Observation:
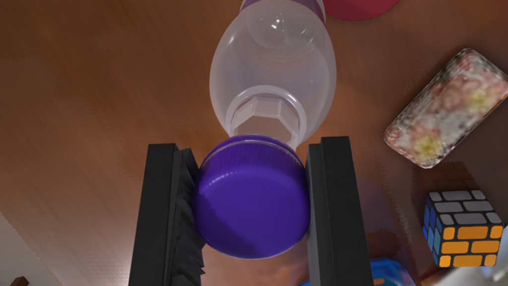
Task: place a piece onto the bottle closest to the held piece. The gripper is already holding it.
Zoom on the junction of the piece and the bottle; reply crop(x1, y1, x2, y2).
crop(130, 40, 340, 250)
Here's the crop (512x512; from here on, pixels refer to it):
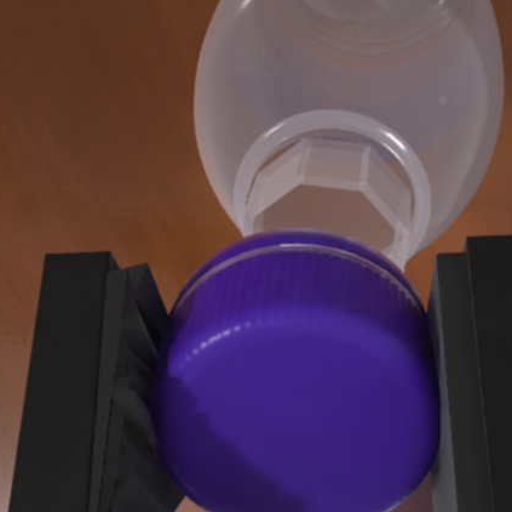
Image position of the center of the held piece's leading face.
(298, 341)
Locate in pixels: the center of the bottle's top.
(324, 252)
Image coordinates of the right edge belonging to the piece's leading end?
(426, 355)
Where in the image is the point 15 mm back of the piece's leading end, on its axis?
(297, 427)
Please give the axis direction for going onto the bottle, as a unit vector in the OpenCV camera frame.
[0.10, -0.49, 0.87]
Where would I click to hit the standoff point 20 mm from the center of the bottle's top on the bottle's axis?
(311, 332)
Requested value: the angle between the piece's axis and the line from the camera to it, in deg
35°
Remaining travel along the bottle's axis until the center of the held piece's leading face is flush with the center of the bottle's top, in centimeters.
2.76 cm
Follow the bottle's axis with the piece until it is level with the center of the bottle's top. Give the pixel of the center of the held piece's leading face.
(317, 228)
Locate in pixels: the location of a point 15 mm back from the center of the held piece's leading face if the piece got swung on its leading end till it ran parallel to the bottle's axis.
(283, 425)
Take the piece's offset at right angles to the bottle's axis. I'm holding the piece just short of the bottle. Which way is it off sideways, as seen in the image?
Left.
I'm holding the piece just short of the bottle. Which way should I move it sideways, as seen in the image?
Right.
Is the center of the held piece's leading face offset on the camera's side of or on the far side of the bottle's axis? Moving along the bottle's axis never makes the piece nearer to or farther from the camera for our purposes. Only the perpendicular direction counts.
camera's side
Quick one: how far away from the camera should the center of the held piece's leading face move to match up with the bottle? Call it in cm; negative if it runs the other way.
+0.37
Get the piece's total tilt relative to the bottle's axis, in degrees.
5°
